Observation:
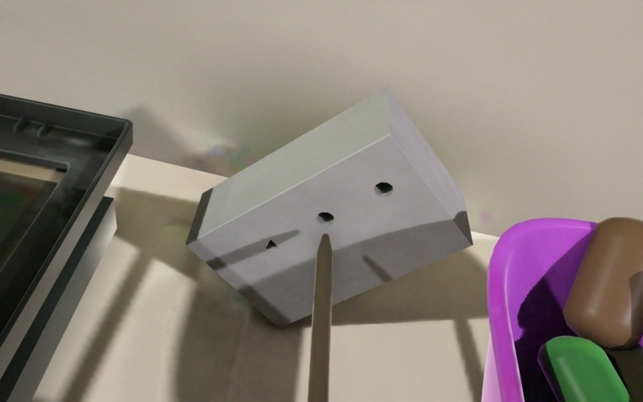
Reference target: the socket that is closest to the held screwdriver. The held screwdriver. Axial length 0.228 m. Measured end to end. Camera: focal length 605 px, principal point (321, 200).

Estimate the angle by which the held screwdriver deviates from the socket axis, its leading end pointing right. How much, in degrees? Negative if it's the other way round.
-1.2
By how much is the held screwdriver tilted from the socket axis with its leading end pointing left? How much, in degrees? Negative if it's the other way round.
1.2
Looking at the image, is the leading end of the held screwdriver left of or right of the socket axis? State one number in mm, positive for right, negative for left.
0.5
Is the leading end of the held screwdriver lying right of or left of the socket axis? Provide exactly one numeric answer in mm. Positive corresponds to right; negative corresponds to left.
0.5
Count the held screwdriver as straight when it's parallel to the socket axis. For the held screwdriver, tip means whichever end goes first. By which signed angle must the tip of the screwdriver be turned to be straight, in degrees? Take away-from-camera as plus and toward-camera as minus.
-4.2°
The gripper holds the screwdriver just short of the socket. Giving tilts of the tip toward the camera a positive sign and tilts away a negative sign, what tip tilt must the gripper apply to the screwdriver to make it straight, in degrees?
+4.2°
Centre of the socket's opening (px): (325, 218)
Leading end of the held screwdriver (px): (325, 236)
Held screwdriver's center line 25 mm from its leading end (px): (323, 287)
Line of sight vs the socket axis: 41.2°
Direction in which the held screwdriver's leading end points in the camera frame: [0.03, -0.58, 0.82]
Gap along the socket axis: 9.0 mm
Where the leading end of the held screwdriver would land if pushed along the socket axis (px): (326, 218)
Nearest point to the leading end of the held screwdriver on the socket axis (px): (323, 236)
